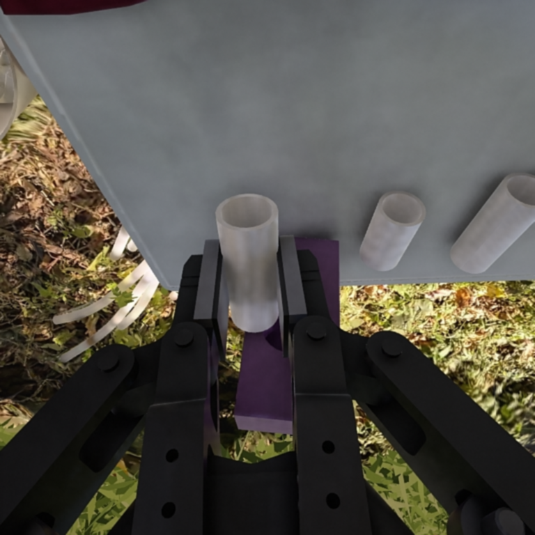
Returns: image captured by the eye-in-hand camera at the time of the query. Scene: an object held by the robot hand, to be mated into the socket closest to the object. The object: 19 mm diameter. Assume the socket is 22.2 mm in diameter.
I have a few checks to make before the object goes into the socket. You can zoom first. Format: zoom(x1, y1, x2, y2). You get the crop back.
zoom(160, 190, 370, 400)
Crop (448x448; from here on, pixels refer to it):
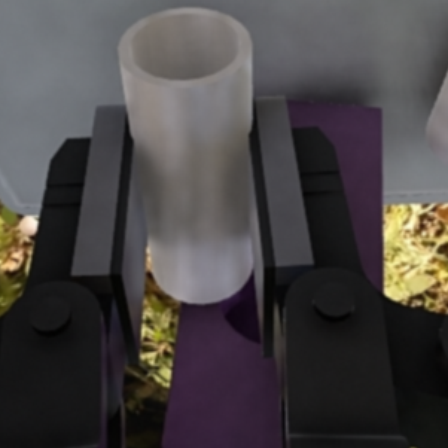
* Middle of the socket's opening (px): (274, 290)
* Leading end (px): (202, 261)
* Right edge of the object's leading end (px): (253, 263)
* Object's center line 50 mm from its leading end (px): (184, 45)
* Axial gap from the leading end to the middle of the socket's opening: 5 mm
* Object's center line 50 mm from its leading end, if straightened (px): (197, 105)
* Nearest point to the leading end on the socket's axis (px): (276, 279)
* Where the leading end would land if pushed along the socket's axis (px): (202, 273)
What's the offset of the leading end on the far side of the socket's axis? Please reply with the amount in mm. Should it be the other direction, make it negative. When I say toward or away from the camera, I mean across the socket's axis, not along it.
2
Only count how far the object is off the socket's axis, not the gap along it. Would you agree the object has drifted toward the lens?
No
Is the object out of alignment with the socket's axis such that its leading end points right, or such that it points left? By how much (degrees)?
Right, 3 degrees
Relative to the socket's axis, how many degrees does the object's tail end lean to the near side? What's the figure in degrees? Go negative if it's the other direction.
-13
